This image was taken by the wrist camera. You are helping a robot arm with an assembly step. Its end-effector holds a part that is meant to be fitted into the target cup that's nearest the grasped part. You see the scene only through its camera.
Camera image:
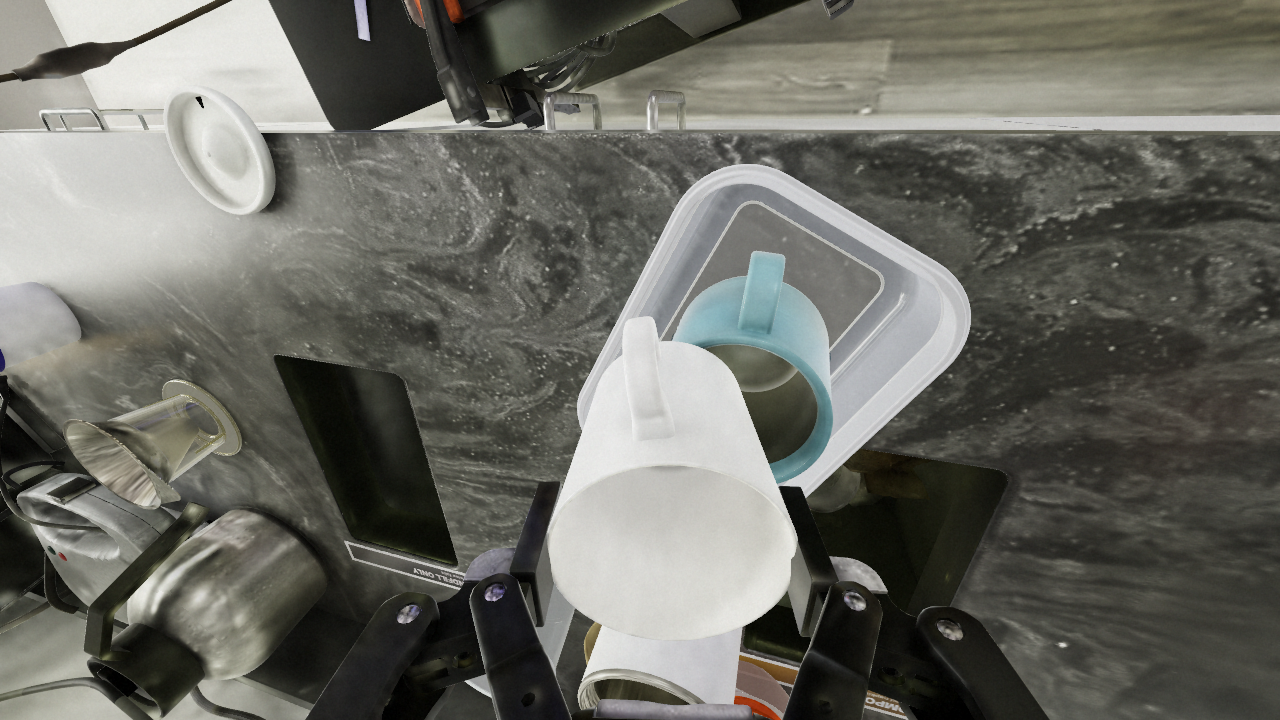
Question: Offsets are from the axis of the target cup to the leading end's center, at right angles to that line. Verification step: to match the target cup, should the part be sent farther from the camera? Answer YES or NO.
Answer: YES
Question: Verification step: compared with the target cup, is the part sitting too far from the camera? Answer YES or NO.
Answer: NO
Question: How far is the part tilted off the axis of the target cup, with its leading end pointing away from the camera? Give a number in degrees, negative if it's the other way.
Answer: 4.7
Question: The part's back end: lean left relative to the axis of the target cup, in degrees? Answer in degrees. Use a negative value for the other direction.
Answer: -13.3
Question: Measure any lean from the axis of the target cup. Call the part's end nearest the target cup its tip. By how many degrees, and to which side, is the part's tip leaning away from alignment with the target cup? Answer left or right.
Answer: 13.3 degrees, left
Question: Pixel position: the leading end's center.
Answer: (667, 407)
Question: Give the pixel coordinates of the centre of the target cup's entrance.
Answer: (735, 418)
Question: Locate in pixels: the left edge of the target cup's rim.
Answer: (656, 393)
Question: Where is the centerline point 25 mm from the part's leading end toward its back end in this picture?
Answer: (668, 441)
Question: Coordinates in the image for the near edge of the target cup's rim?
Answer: (760, 347)
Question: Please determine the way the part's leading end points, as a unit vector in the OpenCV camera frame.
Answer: [0.04, -0.45, 0.89]
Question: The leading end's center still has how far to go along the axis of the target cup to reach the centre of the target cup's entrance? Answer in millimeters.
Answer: 8.7 mm
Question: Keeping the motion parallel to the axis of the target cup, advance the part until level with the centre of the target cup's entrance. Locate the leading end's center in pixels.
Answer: (671, 397)
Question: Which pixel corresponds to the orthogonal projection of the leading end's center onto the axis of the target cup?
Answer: (733, 430)
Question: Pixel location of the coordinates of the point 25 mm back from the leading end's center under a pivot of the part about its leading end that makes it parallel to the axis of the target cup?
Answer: (652, 441)
